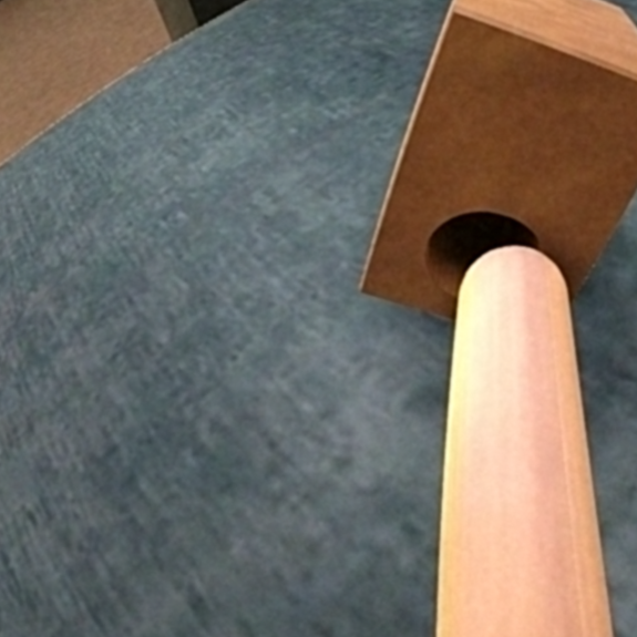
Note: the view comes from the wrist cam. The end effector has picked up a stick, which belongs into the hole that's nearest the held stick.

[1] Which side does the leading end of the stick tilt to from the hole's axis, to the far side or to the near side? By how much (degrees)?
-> 1° to the far side

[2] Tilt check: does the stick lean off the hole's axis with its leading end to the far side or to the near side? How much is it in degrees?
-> 1° to the far side

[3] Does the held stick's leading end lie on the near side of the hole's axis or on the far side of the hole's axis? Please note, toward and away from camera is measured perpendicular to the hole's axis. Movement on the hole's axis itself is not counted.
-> Far side

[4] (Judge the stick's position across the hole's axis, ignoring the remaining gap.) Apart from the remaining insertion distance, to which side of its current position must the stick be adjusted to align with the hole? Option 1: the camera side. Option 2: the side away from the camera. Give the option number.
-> 1

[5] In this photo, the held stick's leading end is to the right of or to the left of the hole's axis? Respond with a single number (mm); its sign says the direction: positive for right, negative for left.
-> 4.2

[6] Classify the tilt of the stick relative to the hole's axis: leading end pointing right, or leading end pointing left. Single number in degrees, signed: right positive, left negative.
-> -1
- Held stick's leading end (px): [512, 276]
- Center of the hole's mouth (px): [484, 260]
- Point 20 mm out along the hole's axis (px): [481, 361]
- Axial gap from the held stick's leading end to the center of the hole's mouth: 1.5 mm
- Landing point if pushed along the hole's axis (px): [512, 269]
